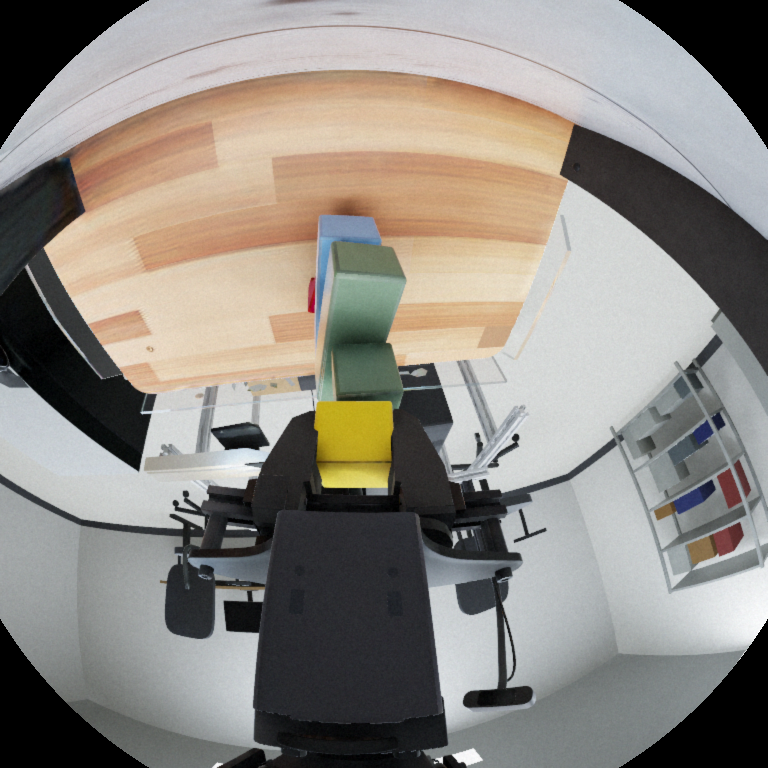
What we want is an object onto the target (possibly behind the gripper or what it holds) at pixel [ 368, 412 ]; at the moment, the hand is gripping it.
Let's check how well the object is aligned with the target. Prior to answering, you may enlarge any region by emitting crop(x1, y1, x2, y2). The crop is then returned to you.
crop(300, 340, 460, 500)
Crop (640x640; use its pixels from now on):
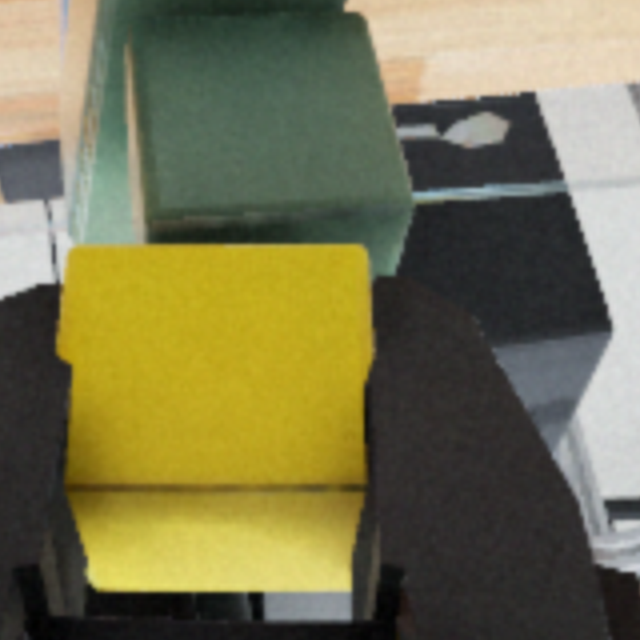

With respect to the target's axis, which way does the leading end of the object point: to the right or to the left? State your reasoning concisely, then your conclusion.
Leading end at [223, 317]
20 mm back along its center line: [219, 489]
If it were straight, that would be at [247, 488]
The difference has a component of 27.7 px to the left
At about 10.06 px/mm, that's 27.7 / 10.06 = 2.8 mm
Its tail end leans asin(2.8 / 20) = 8° that way, so its leading end points to the right
=> right

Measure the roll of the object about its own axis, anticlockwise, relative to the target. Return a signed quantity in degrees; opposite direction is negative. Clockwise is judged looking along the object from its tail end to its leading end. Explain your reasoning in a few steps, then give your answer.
Across its leading end, its midline runs from [84, 317] to [362, 316]
Matched to the target, that would run from [83, 310] to [361, 322]
So it's rolled about 5° anticlockwise
=> +5

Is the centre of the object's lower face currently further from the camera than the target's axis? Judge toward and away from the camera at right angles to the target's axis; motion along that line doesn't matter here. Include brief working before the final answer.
Leading end at [223, 317], target at [274, 291]
Gap along the axis ≈ 4.5 mm
Pushed straight on, it lands at [218, 282]
Its miss has a component of 17.4 px nearer to the camera
Scale that way ≈ 4.7 px/mm
Offset = 17.4 / 4.7 = 3.7 mm
=> no

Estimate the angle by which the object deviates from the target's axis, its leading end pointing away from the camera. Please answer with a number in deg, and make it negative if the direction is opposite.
+1

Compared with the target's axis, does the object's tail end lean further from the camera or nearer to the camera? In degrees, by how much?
1° nearer
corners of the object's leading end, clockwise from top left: [65, 240], [370, 239], [356, 380], [101, 380]
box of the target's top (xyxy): [145, 204, 420, 365]
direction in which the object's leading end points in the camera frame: [-0.03, -0.79, 0.61]
